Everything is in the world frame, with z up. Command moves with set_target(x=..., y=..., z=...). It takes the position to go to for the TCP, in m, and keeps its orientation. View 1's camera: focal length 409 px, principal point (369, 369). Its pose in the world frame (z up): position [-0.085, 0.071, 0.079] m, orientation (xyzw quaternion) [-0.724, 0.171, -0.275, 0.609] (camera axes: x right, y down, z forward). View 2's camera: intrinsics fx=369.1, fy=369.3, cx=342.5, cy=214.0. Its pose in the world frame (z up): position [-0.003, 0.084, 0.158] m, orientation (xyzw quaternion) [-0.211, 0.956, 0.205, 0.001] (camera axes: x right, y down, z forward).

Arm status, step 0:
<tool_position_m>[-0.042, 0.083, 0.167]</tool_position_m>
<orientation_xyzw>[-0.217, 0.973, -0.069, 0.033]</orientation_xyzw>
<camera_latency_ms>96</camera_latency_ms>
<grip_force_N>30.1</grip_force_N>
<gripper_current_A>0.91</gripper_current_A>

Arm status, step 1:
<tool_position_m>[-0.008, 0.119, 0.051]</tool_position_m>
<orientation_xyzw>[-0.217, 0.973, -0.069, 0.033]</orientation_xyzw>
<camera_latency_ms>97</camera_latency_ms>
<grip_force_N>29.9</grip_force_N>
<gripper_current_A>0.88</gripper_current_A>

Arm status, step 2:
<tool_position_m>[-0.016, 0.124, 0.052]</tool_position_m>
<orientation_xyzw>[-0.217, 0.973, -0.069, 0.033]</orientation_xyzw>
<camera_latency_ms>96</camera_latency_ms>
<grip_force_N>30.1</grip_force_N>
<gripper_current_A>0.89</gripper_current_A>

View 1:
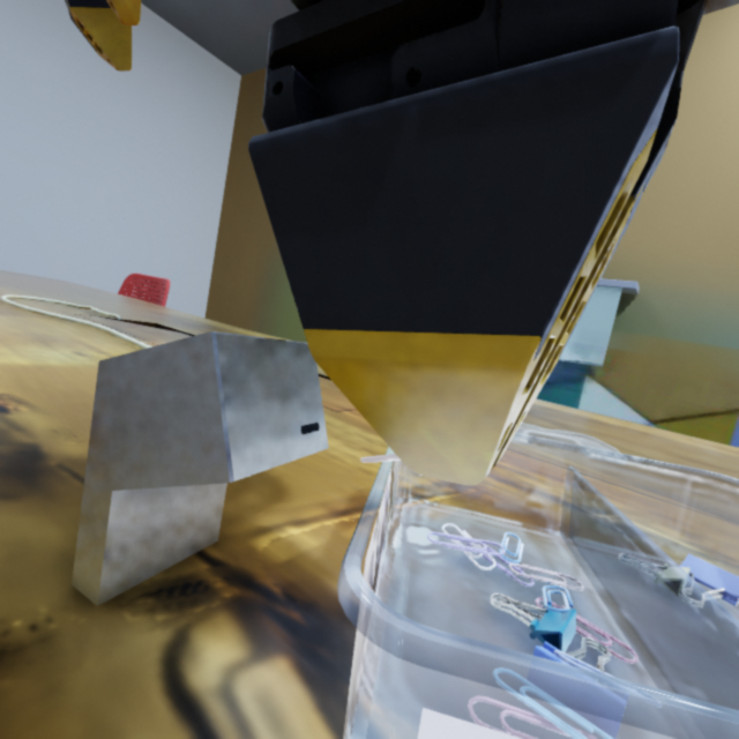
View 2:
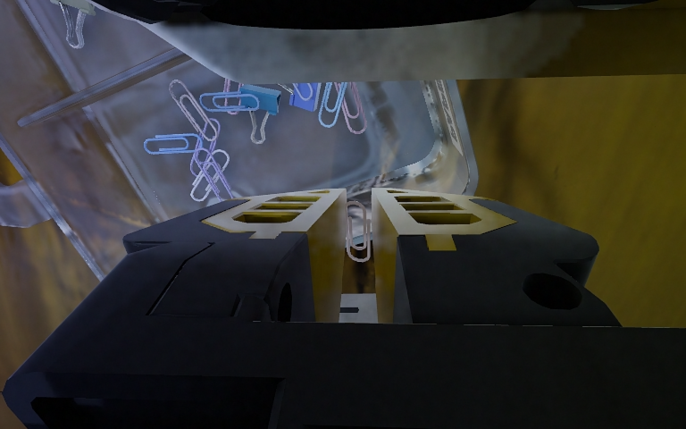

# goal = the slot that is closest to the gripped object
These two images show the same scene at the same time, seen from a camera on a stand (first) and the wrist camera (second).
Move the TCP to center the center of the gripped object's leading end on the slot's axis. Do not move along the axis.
set_target(x=-0.012, y=0.130, z=0.060)

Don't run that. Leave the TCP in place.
set_target(x=-0.016, y=0.124, z=0.052)

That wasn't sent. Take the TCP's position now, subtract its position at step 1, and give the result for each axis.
[-0.008, 0.005, 0.001]
